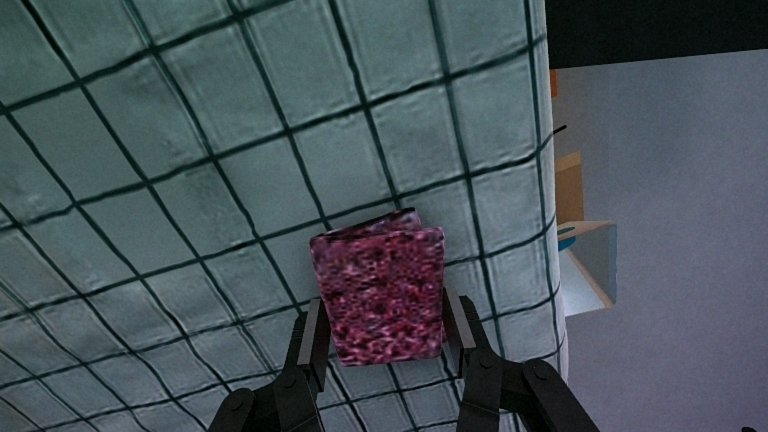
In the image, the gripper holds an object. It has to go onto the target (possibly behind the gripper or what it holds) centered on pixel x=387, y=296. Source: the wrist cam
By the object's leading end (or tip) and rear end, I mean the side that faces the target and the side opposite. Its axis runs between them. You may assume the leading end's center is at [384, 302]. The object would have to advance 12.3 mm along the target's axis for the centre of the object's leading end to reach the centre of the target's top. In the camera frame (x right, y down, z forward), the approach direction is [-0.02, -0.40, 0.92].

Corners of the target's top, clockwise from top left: [304, 242], [417, 208], [456, 342], [363, 364]
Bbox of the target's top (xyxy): [304, 208, 456, 364]
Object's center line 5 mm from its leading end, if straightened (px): [384, 309]
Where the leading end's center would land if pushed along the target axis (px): [384, 288]
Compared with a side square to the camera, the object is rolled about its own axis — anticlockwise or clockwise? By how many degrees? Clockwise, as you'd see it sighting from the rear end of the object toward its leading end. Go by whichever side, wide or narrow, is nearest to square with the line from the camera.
Anticlockwise, 2 degrees
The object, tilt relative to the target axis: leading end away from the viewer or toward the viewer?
Toward
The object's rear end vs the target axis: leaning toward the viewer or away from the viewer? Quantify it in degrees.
Away, 8 degrees
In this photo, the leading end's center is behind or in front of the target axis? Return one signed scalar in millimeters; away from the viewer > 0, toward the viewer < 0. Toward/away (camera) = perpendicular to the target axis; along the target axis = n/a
-6.2
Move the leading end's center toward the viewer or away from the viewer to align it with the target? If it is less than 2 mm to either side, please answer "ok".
Away
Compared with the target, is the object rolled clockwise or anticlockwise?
Clockwise
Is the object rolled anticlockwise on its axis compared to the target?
No
